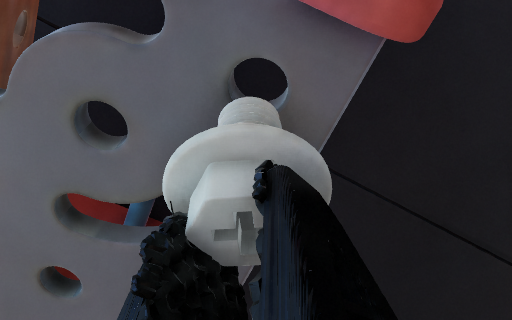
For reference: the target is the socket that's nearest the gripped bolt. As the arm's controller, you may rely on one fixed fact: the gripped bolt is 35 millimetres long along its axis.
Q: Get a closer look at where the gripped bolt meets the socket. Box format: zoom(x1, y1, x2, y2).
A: zoom(50, 0, 340, 290)
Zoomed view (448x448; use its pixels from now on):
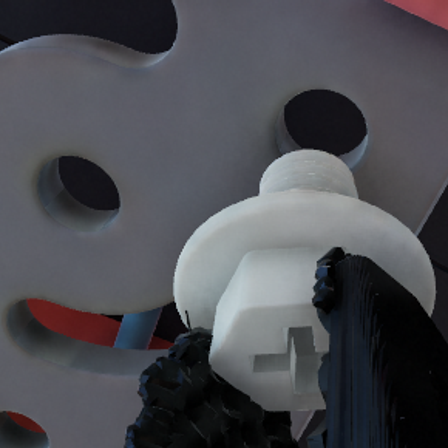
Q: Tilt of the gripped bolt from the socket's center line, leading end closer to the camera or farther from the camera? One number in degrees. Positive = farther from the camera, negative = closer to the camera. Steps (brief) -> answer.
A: Leading end at (309, 180)
30 mm back along its center line: (304, 326)
If it were straight, that would be at (273, 285)
The difference has a component of 32.9 px farther from the camera
At about 6.58 px/mm, that's 32.9 / 6.58 = 5.0 mm
Its rear end leans asin(5.0 / 30) = 10° that way, so its leading end points closer to the camera
=> -10
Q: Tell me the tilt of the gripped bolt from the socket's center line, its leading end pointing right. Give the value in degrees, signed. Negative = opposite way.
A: -10
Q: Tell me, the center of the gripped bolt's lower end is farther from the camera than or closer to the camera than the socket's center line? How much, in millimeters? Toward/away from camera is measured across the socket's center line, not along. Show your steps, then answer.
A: Leading end at (309, 180), socket at (321, 135)
Gap along the axis ≈ 10.4 mm
Pushed straight in, it lands at (318, 154)
Its miss has a component of 18.5 px farther from the camera
Scale that way ≈ 5.52 px/mm
Offset = 18.5 / 5.52 = 3.4 mm
=> farther, 3.4 mm
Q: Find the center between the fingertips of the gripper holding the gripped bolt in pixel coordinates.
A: (291, 312)
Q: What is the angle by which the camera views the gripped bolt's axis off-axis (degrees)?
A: 37 degrees
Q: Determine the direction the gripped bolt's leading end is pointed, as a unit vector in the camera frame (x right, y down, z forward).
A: [0.01, -0.68, 0.73]
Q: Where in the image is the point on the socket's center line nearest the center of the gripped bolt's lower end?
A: (312, 160)
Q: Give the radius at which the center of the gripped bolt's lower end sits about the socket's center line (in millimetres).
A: 3.4 mm
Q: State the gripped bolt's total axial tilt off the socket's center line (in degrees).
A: 14 degrees
